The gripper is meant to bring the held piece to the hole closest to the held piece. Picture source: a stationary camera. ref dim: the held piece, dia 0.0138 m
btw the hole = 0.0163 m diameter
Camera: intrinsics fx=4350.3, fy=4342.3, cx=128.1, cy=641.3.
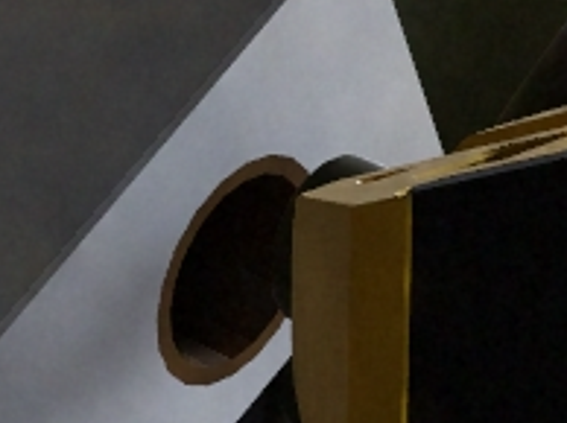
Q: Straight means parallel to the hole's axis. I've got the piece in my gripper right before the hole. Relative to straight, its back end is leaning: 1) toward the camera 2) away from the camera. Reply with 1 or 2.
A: 1
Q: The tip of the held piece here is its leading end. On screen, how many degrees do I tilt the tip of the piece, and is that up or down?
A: 4.3°, up
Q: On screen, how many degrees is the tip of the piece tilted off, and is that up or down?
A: 4.3°, down
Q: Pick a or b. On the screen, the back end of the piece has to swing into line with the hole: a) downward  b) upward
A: a
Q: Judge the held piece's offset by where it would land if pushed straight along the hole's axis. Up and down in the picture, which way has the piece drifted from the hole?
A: Up
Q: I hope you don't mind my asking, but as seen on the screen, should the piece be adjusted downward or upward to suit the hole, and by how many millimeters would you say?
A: Downward, 5.2 mm
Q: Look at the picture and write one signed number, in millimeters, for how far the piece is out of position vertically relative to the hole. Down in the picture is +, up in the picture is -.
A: -5.2 mm
